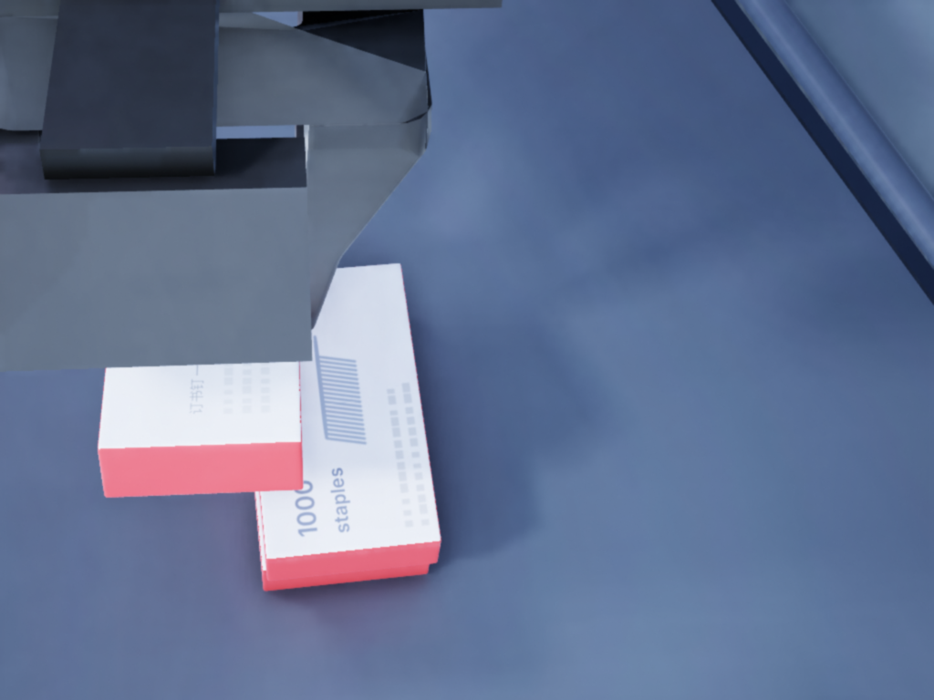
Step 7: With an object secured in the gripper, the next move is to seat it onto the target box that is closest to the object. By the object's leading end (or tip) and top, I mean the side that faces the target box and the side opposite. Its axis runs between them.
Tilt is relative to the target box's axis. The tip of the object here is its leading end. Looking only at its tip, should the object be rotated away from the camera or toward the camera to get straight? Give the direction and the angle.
Away from the camera, 21°

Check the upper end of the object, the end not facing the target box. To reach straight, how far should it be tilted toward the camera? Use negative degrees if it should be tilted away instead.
21°

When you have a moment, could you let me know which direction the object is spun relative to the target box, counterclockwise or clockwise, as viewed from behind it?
Clockwise

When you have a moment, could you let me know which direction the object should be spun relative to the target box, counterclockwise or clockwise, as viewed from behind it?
Counterclockwise

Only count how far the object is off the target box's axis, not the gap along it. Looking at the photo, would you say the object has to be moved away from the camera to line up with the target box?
Yes

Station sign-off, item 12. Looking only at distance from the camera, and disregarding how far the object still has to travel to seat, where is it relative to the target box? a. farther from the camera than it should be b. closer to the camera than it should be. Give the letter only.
b

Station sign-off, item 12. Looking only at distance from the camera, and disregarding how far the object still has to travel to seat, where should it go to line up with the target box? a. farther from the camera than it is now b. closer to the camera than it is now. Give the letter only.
a

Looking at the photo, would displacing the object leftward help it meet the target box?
No

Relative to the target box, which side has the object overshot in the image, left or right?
Left
